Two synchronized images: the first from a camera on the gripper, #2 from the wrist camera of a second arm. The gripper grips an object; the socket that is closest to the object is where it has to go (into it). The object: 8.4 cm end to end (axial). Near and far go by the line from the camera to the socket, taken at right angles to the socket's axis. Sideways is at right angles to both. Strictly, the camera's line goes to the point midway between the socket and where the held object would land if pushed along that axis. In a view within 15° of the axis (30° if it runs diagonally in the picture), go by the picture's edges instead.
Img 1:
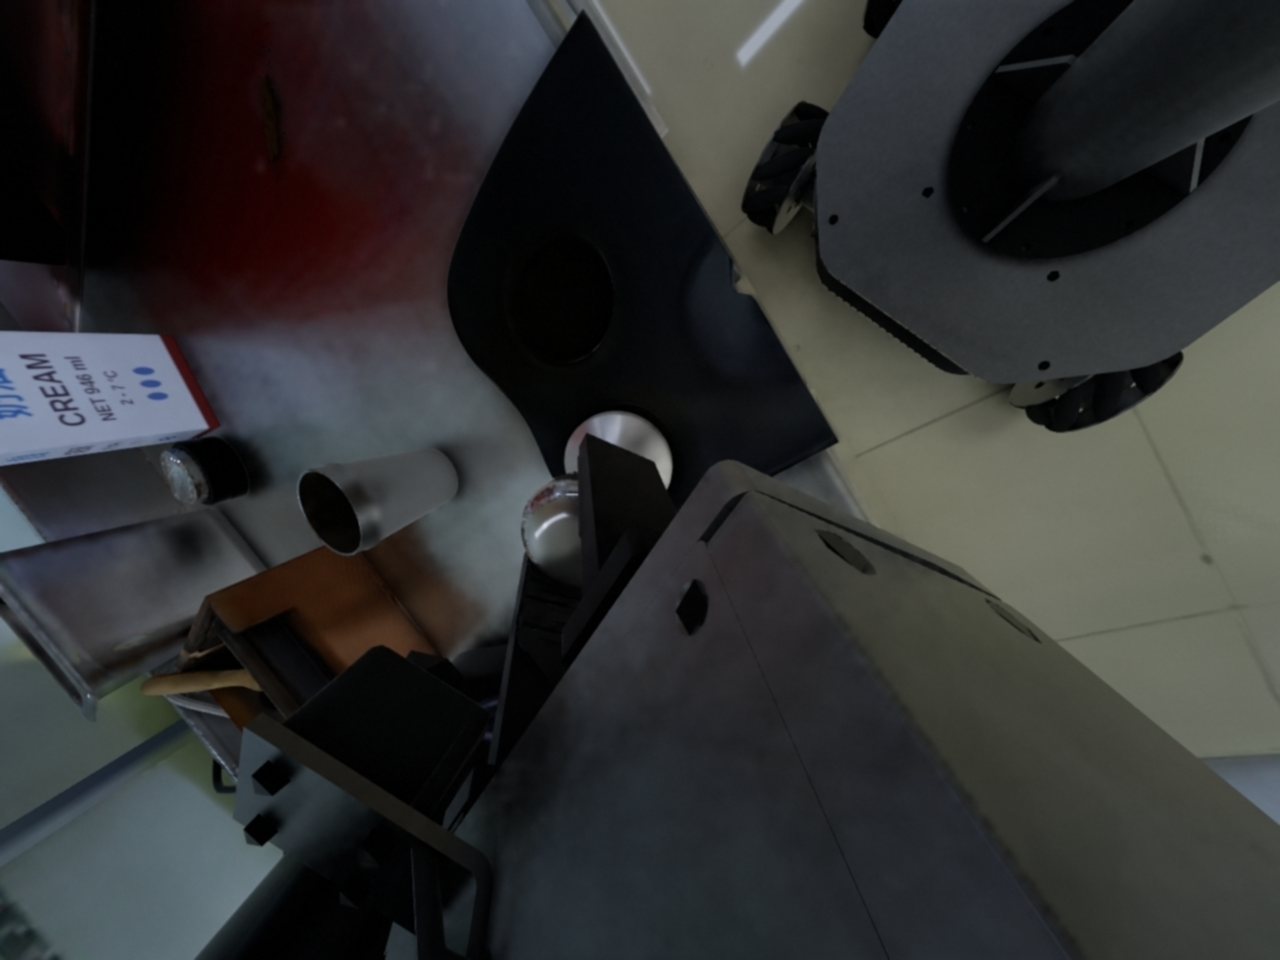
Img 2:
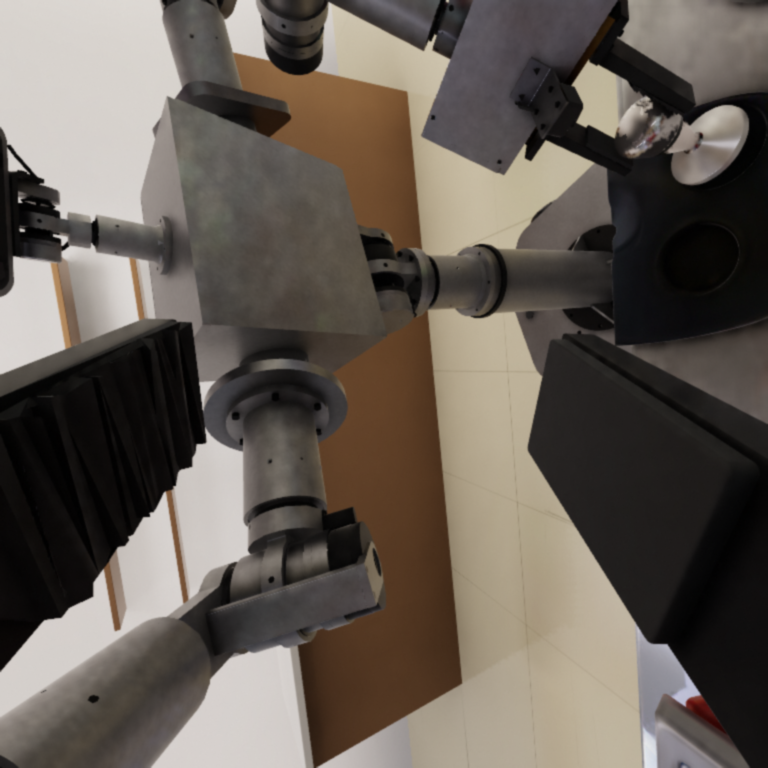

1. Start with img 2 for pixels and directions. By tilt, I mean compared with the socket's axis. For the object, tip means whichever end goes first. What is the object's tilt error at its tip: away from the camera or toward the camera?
The tip is off by 13.9° toward the camera.
